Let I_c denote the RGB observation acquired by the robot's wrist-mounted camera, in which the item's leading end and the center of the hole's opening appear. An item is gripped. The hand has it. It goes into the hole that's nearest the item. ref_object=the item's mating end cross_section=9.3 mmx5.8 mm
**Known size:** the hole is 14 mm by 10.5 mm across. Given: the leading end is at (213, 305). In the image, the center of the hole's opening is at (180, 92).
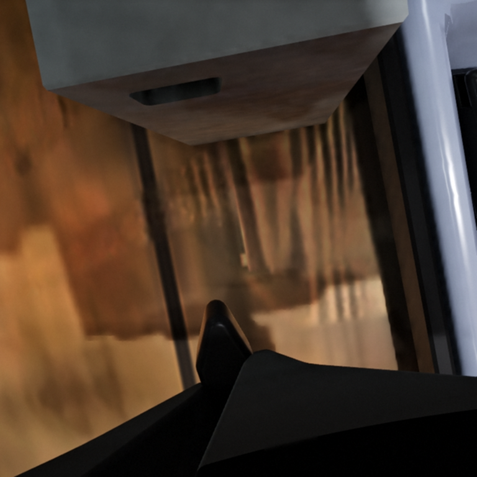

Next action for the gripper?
Tilt the item's tail end 3 deg left and 8 deg toward the camera, pivoting on its leading end. Turn it 4 deg counterclockwise, as seen from its tail end. Move the item 0.42 cm away from the camera. Then guide it straight in.
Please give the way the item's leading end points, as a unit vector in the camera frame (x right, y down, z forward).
[-0.20, -0.95, -0.25]
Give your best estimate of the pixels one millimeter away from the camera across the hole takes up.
1.5
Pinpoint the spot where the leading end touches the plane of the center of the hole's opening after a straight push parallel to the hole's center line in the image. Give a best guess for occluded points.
(176, 86)
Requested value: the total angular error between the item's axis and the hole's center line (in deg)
8 deg
